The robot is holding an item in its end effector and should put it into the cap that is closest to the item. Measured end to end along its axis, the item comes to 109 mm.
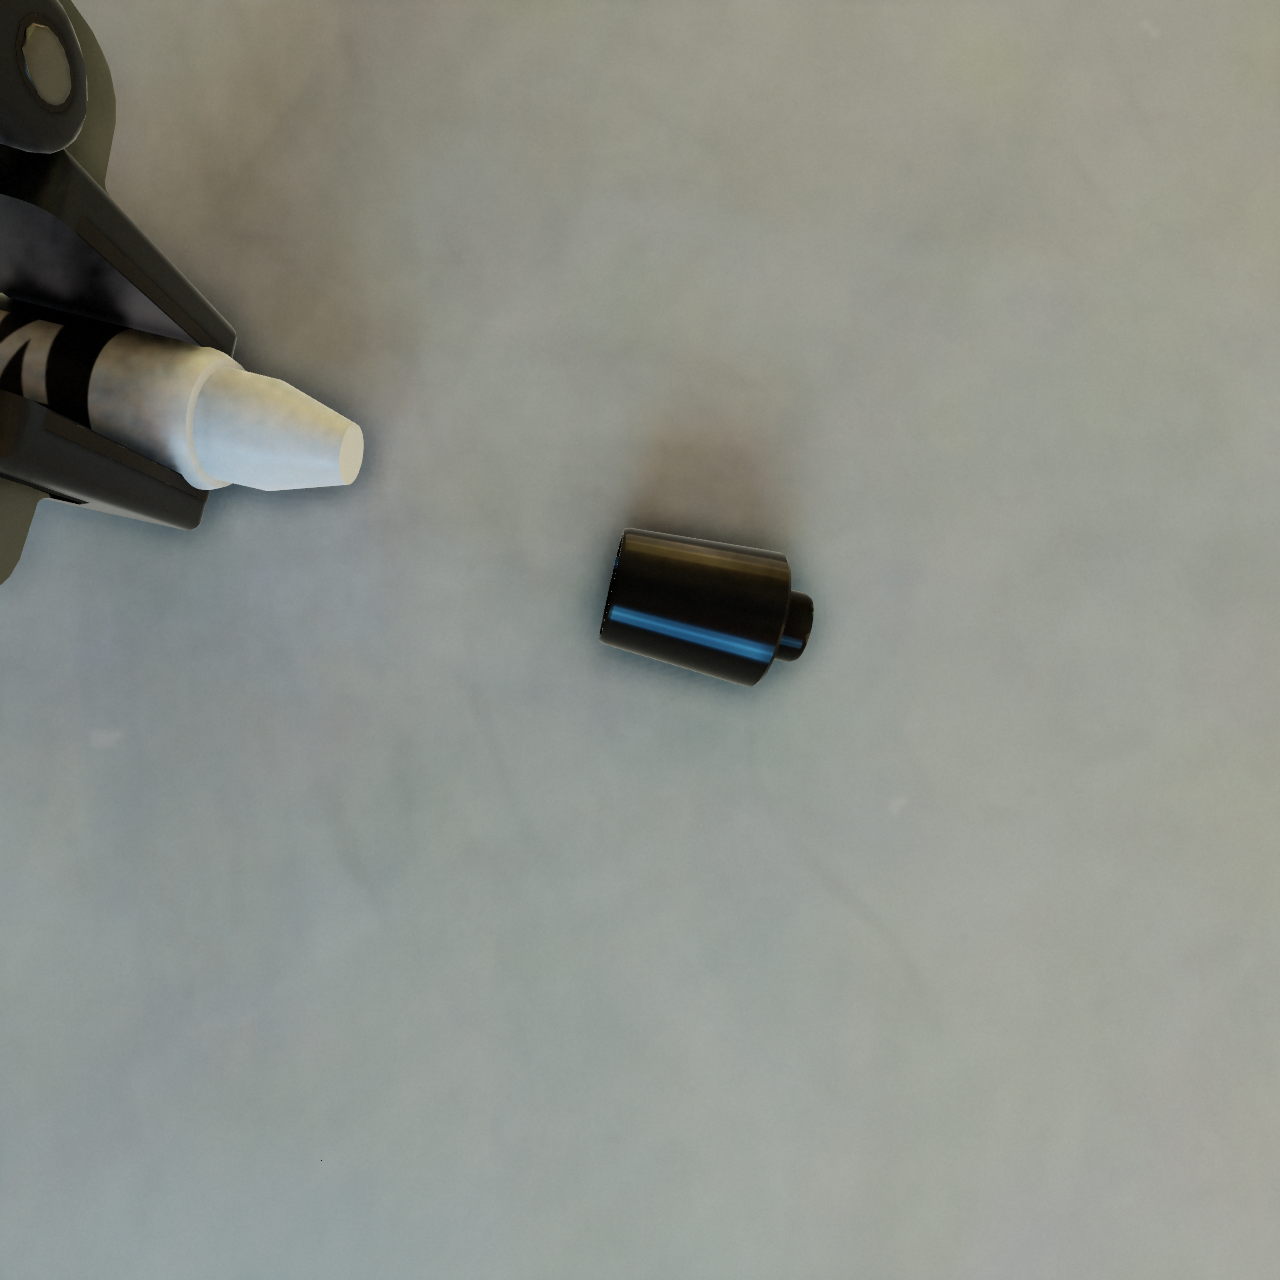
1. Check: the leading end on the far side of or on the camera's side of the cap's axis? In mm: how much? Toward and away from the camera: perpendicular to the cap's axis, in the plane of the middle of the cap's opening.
Can't tell exactly from this view: probably between 7.0 mm to the camera's side and 4.0 mm to the far side. A closer look or another angle would help.

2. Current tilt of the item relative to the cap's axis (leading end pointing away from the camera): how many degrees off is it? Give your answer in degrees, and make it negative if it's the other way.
0.4

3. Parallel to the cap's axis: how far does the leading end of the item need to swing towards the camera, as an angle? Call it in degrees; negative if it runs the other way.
0.4

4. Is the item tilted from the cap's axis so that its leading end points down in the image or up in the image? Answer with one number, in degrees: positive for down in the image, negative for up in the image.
-0.3

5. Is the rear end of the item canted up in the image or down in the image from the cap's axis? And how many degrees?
Down, 0.3 deg
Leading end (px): (351, 454)
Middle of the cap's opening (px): (611, 584)
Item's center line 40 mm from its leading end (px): (33, 379)
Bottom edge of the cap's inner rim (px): (599, 635)
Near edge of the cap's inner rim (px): (612, 588)
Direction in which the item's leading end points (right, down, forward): [0.97, 0.21, 0.10]
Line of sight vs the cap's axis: 88.4 deg
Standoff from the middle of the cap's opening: 37.5 mm
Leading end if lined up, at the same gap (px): (340, 522)
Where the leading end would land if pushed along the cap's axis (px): (626, 520)
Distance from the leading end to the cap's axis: 9.1 mm
